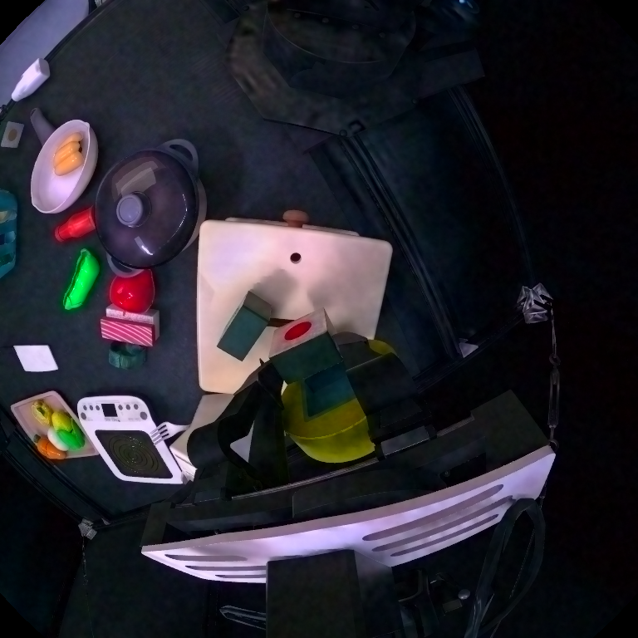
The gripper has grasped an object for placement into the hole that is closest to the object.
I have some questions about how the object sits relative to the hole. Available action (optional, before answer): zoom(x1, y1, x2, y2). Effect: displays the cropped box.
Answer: zoom(270, 310, 410, 450)
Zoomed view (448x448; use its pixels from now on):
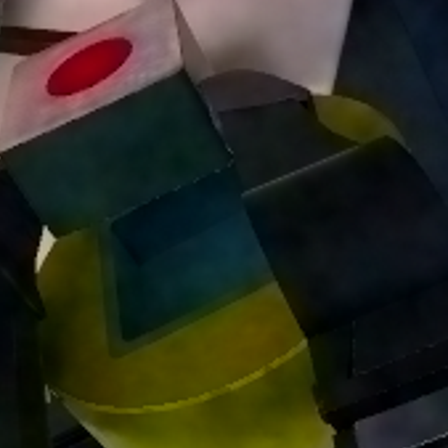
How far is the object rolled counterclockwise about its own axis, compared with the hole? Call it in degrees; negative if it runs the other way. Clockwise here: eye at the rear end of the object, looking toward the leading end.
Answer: -4
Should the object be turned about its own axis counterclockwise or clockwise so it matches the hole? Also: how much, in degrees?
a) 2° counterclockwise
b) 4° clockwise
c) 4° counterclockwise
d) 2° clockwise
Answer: c
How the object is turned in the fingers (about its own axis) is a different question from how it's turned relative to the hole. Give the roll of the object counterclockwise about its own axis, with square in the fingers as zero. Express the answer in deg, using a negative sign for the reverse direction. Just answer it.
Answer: 0
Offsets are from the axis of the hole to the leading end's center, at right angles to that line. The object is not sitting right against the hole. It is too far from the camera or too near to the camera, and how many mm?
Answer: Too far from the camera, by 16.0 mm.
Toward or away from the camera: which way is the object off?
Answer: Away from the camera
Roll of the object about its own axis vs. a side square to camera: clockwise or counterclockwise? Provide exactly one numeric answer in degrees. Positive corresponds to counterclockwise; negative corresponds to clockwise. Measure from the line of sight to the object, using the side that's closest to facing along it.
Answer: -14
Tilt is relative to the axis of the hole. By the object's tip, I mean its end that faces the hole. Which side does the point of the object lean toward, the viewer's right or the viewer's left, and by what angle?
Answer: The viewer's left, 3°
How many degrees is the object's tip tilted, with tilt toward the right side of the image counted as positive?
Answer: -3°
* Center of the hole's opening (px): (204,232)
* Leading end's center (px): (139,153)
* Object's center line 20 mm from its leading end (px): (91,72)
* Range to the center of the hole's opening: 17.6 cm
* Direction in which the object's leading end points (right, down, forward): [0.44, 0.82, 0.38]
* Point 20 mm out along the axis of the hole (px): (152,155)
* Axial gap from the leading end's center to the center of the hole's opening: 13.6 mm
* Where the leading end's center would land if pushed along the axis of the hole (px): (172,201)
